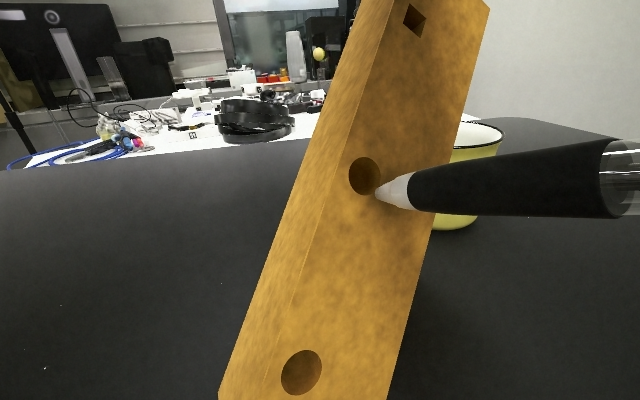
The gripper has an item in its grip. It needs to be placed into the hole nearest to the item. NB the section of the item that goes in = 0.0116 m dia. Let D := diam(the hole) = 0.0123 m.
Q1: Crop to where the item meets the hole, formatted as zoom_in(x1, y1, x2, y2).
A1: zoom_in(280, 110, 480, 310)
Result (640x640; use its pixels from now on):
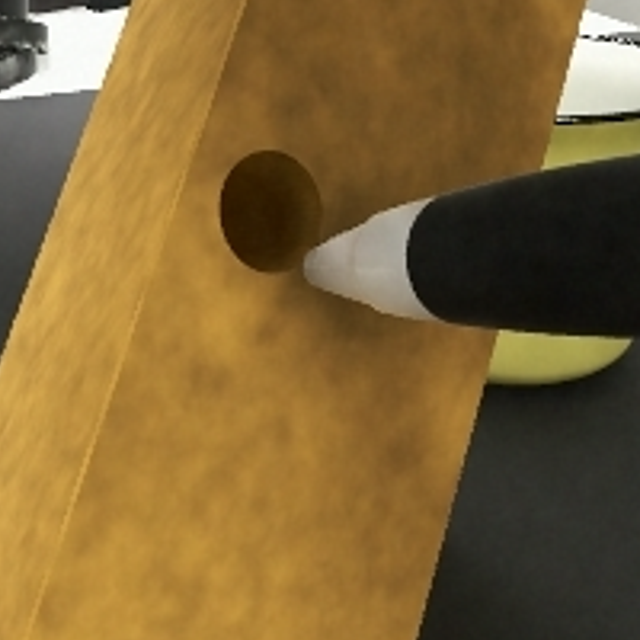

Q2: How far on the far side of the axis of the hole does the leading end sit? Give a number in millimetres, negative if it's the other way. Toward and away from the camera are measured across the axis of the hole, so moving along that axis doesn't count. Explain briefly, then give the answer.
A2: Leading end at (317, 267), hole at (272, 212)
Gap along the axis ≈ 0.8 mm
Pushed straight in, it lands at (312, 267)
Its miss has a component of 34.9 px farther from the camera
Scale that way ≈ 8.18 px/mm
Offset = 34.9 / 8.18 = 4.3 mm
Answer: 4.3

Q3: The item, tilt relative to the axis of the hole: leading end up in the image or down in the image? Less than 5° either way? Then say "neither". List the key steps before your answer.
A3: Leading end at (317, 267)
20 mm back along its center line: (470, 257)
If it were straight, that would be at (476, 259)
The difference has a component of 2.3 px up in the image
At about 12.66 px/mm, that's 2.3 / 12.66 = 0.2 mm
Its back end leans asin(0.2 / 20) = 1° that way, so its leading end points down in the image
Answer: neither

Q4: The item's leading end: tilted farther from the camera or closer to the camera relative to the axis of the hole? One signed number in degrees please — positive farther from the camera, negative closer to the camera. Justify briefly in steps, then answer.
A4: If it were straight, the item would be seen about 38° from end-on
It's seen about 36° from end-on
Its back end leans 38 - 36 = 2° closer to the camera, so its leading end points farther from the camera
Answer: 2
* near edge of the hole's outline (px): (219, 216)
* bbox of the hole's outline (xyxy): [219, 150, 322, 273]
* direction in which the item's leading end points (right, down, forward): [-0.39, 0.02, 0.92]
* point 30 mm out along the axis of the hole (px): (532, 170)
